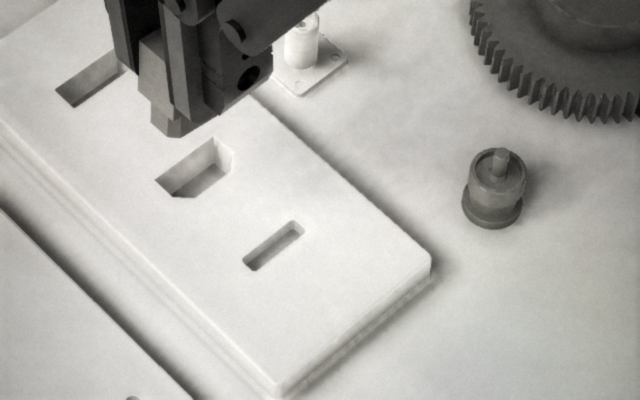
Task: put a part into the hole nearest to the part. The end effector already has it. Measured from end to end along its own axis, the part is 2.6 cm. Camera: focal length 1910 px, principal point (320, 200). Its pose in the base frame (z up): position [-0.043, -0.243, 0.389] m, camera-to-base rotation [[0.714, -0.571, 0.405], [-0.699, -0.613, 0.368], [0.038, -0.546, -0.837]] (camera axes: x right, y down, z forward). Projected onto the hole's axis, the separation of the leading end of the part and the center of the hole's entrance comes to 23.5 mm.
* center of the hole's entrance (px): (198, 170)
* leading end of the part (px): (189, 115)
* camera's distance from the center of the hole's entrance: 45.2 cm
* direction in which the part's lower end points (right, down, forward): [-0.09, 0.65, 0.76]
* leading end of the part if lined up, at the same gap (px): (196, 112)
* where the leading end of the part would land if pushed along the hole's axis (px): (191, 173)

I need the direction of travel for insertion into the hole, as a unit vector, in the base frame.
[0.00, 0.00, -1.00]

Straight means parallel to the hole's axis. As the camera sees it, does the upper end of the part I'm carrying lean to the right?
Yes

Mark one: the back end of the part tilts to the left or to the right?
right

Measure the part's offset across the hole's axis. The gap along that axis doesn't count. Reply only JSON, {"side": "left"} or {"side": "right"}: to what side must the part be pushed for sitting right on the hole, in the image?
{"side": "right"}

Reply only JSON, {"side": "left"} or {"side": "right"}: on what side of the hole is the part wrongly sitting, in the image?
{"side": "left"}

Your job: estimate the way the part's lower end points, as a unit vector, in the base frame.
[-0.13, -0.06, -0.99]

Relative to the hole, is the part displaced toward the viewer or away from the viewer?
Toward the viewer

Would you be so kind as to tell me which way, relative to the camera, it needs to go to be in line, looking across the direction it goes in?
Away from the camera

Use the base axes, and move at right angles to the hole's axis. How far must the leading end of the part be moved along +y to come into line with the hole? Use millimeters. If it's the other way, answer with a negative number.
-0.4

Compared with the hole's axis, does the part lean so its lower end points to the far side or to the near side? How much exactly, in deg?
7° to the near side

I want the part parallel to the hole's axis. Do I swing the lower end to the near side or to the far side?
far side
